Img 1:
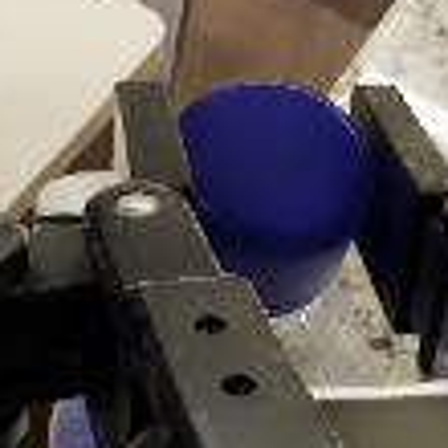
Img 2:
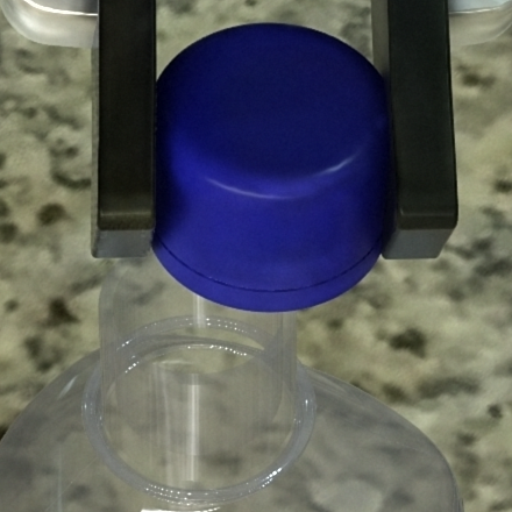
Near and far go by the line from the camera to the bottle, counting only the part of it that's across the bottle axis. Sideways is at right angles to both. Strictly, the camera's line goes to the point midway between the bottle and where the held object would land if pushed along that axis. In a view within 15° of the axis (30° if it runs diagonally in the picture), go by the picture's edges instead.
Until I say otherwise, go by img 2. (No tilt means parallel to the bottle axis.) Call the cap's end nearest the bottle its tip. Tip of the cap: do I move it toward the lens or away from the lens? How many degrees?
Away from the lens, 2°
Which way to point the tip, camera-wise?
Away from the camera.
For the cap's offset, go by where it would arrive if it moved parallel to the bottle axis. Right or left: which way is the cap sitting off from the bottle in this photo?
right
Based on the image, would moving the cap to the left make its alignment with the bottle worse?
No
